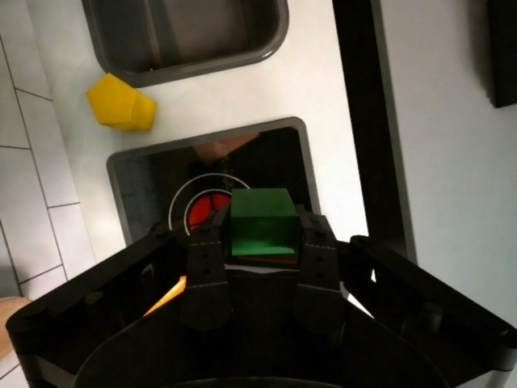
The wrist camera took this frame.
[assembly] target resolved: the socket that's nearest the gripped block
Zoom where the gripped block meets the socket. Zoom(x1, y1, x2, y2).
zoom(170, 140, 350, 320)
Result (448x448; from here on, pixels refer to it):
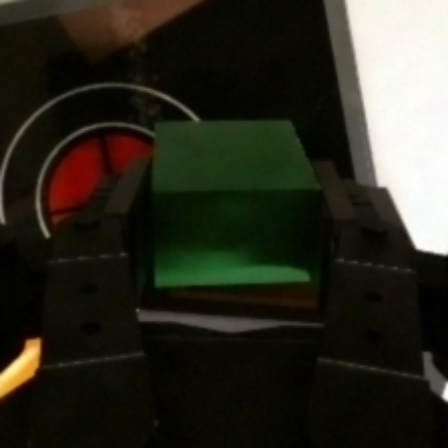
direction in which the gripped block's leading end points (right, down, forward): [-0.02, 0.91, 0.42]
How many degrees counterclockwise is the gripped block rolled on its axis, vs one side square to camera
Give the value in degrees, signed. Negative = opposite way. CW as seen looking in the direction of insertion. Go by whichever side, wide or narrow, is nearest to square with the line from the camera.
6
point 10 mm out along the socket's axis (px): (263, 217)
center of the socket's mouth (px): (259, 249)
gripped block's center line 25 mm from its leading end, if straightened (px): (234, 153)
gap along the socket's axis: 4.9 mm
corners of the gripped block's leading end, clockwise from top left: (157, 202), (283, 199), (311, 282), (154, 287)
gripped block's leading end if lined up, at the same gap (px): (261, 233)
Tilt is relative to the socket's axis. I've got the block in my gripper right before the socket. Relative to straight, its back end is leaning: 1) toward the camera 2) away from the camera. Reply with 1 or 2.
1
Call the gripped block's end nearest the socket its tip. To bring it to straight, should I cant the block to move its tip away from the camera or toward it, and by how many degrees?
Tip toward the camera, 2°
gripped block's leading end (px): (226, 238)
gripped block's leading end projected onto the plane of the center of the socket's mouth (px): (225, 253)
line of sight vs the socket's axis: 56°
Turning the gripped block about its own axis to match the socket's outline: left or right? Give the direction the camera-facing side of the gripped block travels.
left
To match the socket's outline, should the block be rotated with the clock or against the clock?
with
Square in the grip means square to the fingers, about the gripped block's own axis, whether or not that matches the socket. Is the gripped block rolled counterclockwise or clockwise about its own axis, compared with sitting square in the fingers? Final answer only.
counterclockwise
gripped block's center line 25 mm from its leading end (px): (229, 154)
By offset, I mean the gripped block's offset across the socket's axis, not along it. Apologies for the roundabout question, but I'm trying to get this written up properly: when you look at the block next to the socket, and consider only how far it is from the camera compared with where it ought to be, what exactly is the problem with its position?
It's too close to the camera
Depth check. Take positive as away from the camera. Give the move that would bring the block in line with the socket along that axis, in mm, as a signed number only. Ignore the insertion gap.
+4.1
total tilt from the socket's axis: 4°
